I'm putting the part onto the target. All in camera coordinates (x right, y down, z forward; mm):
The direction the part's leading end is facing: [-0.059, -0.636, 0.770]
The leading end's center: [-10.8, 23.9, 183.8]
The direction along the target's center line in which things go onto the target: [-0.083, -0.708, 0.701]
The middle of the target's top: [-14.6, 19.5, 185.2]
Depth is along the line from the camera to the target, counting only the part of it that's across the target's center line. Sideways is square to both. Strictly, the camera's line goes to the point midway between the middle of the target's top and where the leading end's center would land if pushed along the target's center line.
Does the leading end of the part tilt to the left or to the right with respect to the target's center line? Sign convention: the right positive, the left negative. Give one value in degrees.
1

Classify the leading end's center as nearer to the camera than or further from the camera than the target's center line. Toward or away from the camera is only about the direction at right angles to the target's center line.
Further

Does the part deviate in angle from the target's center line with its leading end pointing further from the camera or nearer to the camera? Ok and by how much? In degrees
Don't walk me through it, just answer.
Further, 6 degrees

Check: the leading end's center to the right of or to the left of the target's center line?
Right
